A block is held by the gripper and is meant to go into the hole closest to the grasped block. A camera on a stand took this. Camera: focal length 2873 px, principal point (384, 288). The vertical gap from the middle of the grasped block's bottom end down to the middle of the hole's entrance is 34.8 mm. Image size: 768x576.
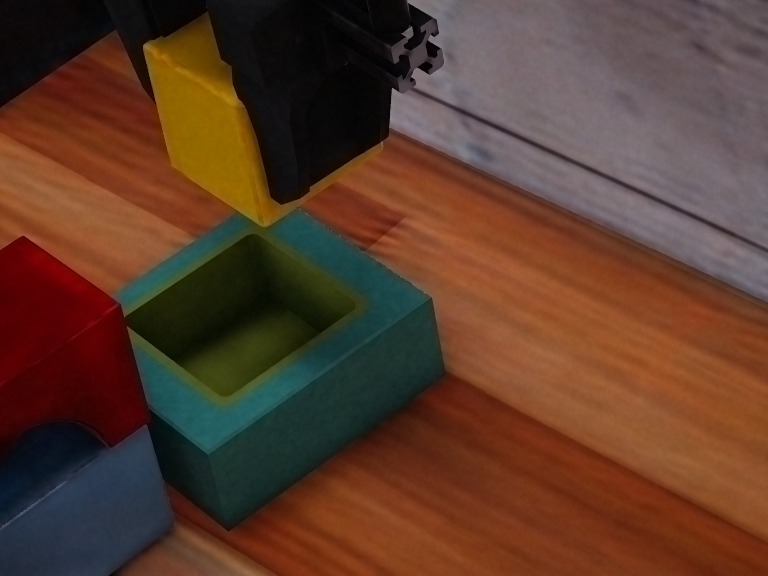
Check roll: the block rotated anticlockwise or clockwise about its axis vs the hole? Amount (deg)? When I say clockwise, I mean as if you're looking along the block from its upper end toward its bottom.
0.5 degrees anticlockwise
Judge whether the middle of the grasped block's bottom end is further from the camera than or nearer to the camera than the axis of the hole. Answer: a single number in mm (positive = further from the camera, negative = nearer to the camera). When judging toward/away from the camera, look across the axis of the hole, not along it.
+0.2
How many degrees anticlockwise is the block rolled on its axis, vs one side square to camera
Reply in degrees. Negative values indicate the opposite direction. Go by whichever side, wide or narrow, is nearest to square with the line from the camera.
+32.3
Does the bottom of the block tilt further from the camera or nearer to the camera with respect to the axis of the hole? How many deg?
0.6 degrees nearer
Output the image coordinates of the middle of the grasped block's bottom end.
(277, 159)
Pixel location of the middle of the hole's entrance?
(239, 312)
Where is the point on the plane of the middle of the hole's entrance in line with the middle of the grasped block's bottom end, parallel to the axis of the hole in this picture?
(307, 296)
